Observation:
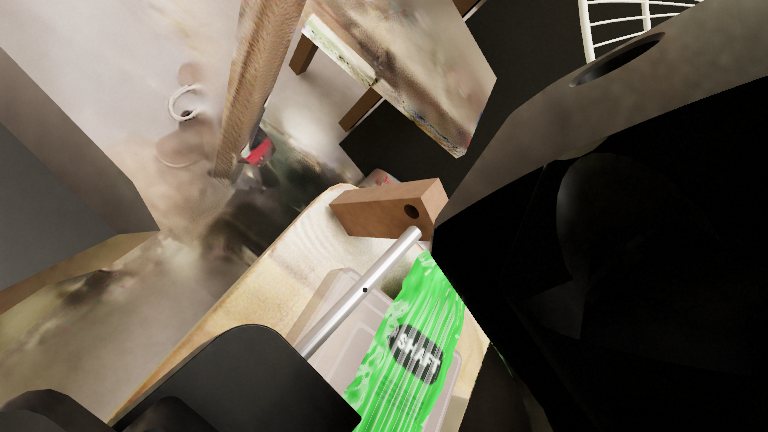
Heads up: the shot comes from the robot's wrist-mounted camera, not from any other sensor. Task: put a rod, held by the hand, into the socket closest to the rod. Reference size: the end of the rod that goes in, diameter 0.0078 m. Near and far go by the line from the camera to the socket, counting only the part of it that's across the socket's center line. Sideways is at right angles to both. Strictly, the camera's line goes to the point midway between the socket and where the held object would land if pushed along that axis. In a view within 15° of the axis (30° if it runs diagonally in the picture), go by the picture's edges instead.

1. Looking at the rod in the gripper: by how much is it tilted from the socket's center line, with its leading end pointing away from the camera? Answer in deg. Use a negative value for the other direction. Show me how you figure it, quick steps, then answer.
If it were straight, the rod would be seen about 55° from end-on
It's seen about 62° from end-on
Its back end leans 62 - 55 = 7° farther from the camera, so its leading end points closer to the camera
Answer: -7

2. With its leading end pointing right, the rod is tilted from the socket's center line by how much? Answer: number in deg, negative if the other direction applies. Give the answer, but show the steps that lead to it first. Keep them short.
Leading end at (416, 230)
50 mm back along its center line: (346, 305)
If it were straight, that would be at (352, 306)
The difference has a component of 4.9 px left
At about 2.39 px/mm, that's 4.9 / 2.39 = 2.1 mm
Its back end leans asin(2.1 / 50) = 2° that way, so its leading end points right
Answer: 2

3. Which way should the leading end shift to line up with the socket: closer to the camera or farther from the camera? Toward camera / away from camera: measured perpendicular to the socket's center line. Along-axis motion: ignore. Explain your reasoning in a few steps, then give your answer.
Leading end at (416, 230), socket at (411, 211)
Gap along the axis ≈ 4.4 mm
Pushed straight in, it lands at (421, 224)
Its miss has a component of 3.4 px farther from the camera
Scale that way ≈ 1.18 px/mm
Offset = 3.4 / 1.18 = 2.9 mm
Answer: closer

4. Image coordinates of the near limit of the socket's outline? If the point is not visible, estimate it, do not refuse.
(415, 207)

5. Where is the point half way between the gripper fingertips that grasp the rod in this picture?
(257, 391)
